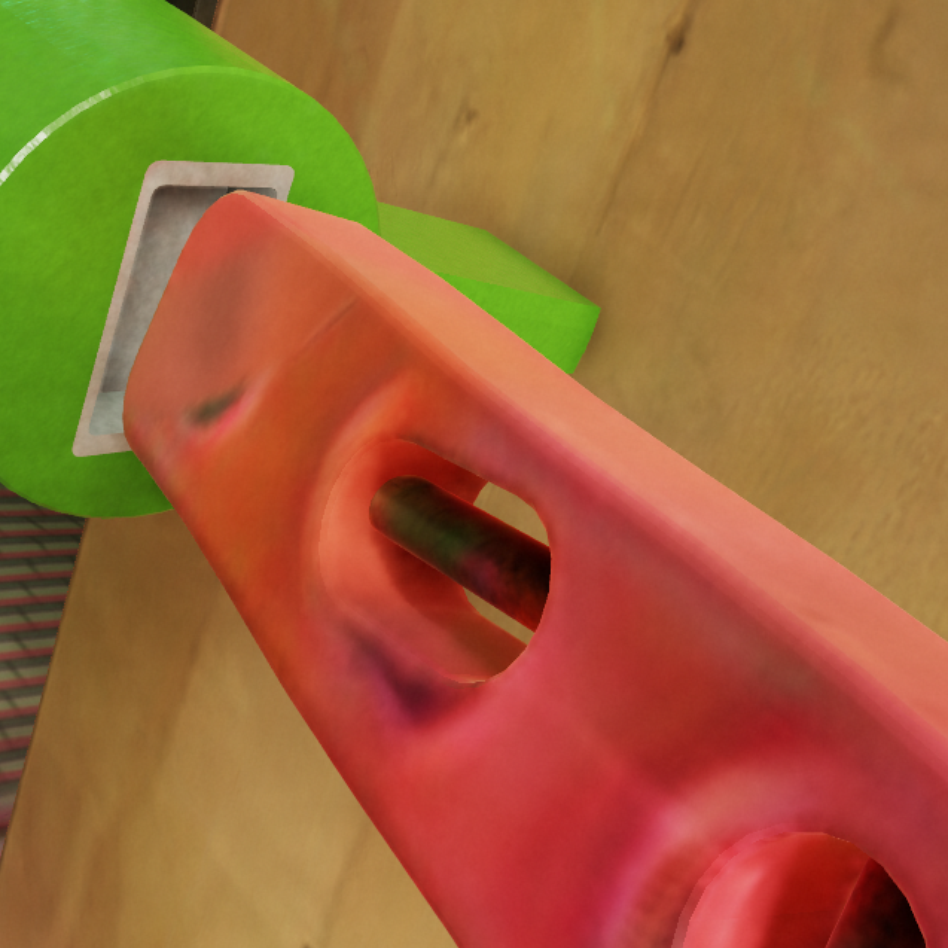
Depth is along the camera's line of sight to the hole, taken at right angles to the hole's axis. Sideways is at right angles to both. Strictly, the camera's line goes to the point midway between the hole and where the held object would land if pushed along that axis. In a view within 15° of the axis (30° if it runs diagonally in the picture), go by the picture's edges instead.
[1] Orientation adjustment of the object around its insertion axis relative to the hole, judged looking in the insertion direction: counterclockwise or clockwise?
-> counterclockwise
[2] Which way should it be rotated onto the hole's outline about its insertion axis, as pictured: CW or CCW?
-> CCW
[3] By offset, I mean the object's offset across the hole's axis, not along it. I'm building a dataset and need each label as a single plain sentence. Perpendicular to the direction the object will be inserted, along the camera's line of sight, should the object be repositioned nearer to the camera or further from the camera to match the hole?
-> It should be repositioned further from the camera.
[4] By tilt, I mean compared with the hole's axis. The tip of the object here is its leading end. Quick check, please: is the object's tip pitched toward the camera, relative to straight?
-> No
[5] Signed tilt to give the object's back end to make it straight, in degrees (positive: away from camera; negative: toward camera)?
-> +13°
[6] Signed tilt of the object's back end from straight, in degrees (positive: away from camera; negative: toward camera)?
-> -13°
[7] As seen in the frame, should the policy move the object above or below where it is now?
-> Below
